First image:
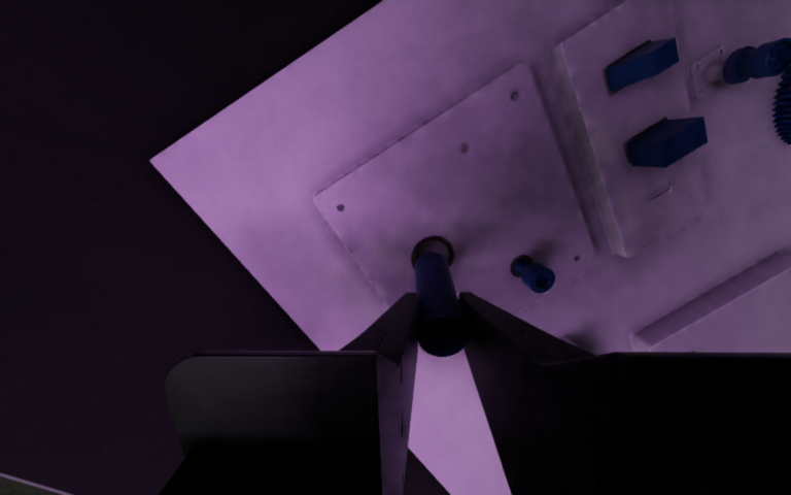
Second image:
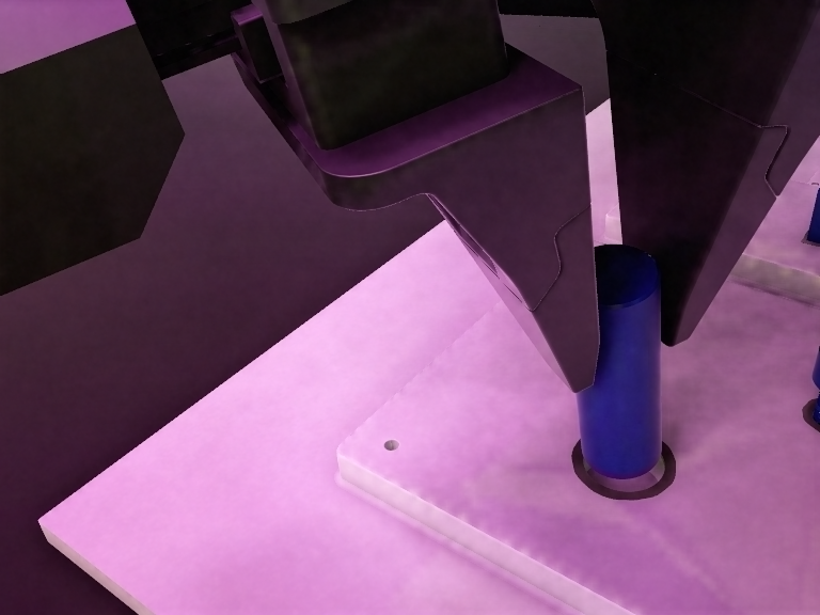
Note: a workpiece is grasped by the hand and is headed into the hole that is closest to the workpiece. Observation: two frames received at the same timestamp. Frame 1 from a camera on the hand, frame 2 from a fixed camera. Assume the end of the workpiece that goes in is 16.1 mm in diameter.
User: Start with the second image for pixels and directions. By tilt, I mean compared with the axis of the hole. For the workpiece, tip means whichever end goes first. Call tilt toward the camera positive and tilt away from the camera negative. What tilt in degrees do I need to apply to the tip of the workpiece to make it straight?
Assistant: +10°
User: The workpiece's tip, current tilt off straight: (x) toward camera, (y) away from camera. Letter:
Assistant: y
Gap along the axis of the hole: 7.1 mm
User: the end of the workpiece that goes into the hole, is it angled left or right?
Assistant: right
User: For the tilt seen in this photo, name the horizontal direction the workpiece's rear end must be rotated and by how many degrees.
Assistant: Right, 5°
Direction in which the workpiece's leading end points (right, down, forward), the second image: [0.20, 0.70, 0.68]
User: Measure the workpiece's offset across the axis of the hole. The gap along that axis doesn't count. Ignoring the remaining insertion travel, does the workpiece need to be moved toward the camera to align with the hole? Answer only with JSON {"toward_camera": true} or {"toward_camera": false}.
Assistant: {"toward_camera": false}
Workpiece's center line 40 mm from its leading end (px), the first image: [440, 320]
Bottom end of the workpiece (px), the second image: [621, 448]
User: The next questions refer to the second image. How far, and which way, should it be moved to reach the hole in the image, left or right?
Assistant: 0.8 mm right
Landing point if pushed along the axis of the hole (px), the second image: [618, 472]
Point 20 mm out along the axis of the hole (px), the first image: [444, 273]
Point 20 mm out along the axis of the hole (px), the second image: [630, 391]
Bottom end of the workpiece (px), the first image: [431, 266]
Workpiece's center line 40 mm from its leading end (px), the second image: [614, 312]
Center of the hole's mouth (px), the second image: [623, 461]
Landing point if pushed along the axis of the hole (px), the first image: [427, 261]
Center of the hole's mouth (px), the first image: [432, 257]
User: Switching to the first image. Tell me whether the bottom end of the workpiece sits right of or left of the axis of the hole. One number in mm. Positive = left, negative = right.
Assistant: 2.5
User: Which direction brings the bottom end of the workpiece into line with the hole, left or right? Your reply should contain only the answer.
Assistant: Right
